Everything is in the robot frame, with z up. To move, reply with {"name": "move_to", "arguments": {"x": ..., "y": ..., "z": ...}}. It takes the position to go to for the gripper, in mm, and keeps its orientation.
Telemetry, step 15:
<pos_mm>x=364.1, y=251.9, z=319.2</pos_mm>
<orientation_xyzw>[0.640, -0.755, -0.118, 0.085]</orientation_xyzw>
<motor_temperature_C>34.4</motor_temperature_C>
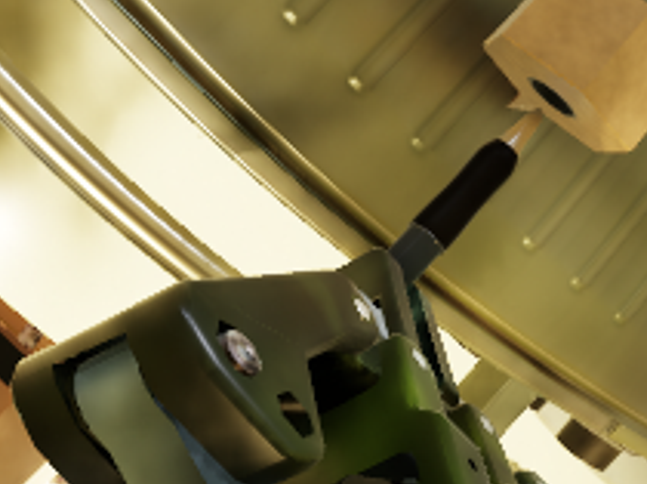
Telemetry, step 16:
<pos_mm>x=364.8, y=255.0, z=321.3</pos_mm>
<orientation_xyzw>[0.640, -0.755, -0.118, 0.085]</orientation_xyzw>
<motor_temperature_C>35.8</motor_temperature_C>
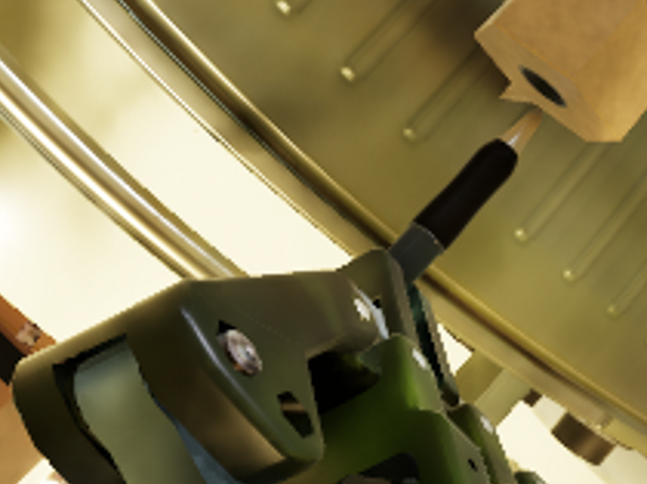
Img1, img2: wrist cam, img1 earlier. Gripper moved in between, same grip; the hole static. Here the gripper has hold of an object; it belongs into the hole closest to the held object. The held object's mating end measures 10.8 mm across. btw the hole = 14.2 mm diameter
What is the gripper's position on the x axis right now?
364.8 mm

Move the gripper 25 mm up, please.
{"name": "move_to", "arguments": {"x": 364.8, "y": 255.0, "z": 346.3}}
